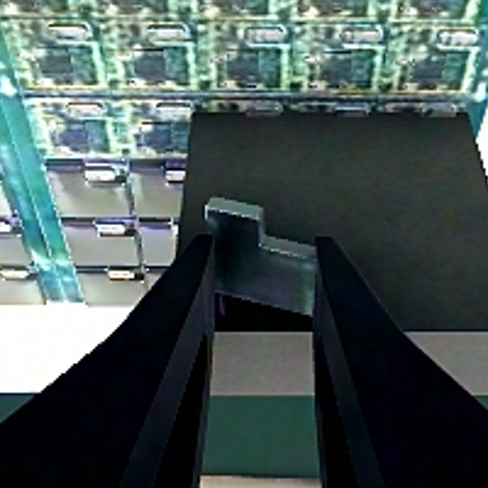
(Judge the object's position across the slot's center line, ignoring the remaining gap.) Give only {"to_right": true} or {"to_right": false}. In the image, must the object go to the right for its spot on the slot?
{"to_right": true}

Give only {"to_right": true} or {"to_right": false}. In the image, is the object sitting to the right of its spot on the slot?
{"to_right": false}

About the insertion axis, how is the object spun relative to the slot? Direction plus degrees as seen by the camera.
CW 16°

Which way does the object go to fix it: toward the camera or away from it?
Away from the camera, 2.5 mm.

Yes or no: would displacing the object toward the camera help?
No

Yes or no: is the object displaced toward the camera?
Yes

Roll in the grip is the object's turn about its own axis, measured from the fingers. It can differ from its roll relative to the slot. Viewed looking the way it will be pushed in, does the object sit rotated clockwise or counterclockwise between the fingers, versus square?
clockwise

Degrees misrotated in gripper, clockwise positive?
+16°

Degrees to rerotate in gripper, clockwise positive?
-16°

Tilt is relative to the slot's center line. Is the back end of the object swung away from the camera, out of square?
Yes

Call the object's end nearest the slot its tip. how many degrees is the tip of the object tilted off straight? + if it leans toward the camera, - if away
+8°

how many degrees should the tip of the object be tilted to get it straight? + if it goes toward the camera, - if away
-8°
